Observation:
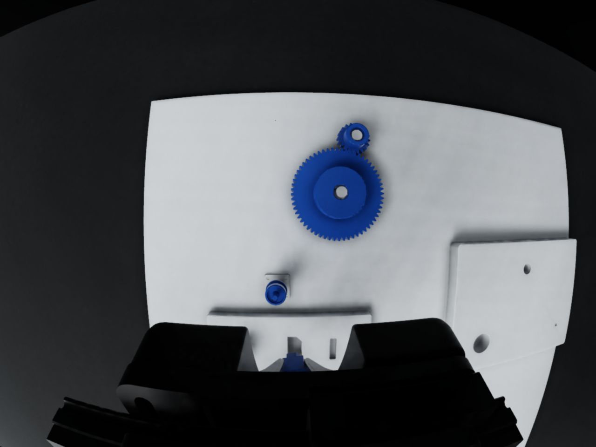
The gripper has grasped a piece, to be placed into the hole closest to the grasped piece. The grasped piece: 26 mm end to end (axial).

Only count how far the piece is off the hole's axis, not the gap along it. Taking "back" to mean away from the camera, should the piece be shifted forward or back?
back
